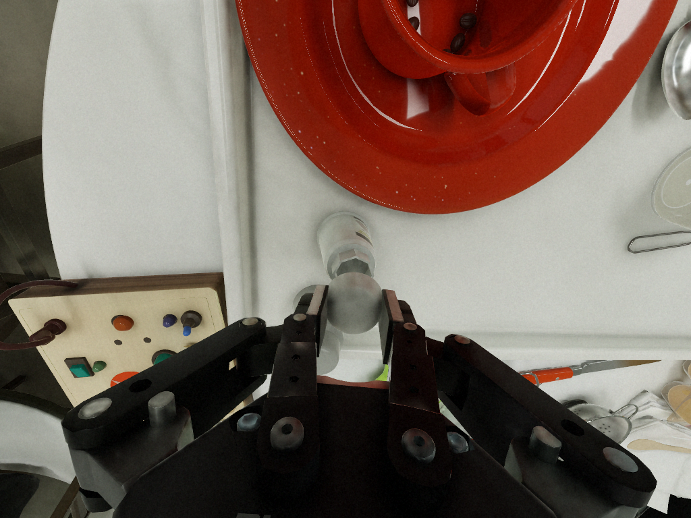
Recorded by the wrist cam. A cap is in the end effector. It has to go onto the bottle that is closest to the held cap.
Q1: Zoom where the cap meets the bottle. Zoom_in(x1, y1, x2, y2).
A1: zoom_in(310, 230, 420, 340)
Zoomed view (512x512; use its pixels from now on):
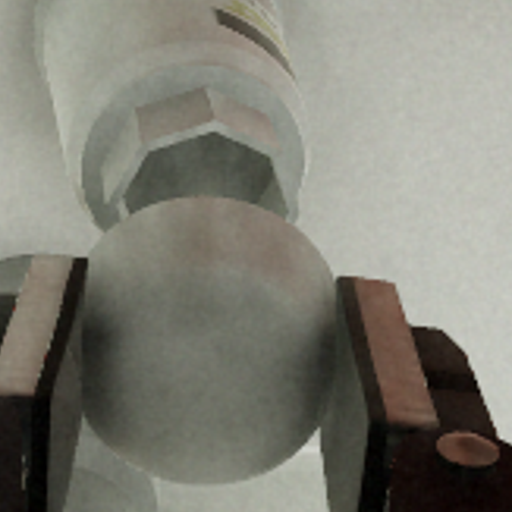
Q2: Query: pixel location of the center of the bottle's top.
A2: (203, 209)
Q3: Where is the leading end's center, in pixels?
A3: (205, 316)
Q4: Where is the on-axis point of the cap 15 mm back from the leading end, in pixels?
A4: (201, 389)
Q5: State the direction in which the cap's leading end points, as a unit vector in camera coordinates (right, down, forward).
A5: [0.05, -0.41, 0.91]
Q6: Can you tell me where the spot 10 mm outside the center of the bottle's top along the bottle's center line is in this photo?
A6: (213, 247)
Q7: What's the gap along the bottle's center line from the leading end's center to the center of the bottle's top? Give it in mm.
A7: 23 mm
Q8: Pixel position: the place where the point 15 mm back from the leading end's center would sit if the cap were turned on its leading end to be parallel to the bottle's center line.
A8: (222, 393)
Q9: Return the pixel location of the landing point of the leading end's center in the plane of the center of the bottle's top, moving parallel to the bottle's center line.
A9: (183, 220)
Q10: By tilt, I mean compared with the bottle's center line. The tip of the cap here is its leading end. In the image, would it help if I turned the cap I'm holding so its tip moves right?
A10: No
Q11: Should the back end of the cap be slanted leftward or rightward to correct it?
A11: It should be slanted rightward.
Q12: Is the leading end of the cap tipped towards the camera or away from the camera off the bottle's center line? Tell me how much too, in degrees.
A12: away, 4°
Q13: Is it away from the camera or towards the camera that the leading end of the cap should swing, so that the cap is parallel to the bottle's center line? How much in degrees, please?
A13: towards, 4°
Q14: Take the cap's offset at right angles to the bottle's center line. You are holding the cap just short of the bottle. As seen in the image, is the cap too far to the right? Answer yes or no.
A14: No
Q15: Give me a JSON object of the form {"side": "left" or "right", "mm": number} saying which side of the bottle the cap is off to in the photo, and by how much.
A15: {"side": "left", "mm": 3}
